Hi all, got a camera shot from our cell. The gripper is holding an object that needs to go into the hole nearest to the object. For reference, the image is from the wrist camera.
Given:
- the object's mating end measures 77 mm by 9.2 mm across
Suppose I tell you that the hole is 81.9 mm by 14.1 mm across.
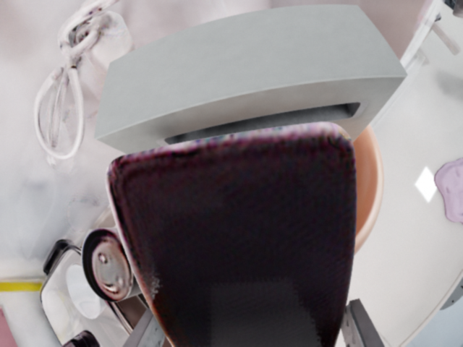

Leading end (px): (212, 136)
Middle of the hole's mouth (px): (263, 124)
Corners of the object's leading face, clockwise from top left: (107, 158), (122, 156), (338, 118), (327, 120)
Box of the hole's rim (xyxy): [161, 101, 362, 150]
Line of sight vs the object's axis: 88 degrees
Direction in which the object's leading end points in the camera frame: [-0.16, -0.98, -0.15]
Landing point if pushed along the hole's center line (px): (209, 100)
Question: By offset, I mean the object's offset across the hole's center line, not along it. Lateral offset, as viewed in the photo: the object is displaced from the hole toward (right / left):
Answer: Left
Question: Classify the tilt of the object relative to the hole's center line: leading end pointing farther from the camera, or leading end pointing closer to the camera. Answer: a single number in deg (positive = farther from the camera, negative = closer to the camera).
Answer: -23
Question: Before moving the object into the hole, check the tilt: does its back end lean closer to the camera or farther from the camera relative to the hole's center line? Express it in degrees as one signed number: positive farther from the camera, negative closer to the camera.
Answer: 23
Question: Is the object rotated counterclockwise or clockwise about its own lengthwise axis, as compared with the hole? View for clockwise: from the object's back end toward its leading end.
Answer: Clockwise
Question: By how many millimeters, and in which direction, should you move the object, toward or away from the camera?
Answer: 22.4 mm away from the camera
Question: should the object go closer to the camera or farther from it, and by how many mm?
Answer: farther from the camera, 22.4 mm
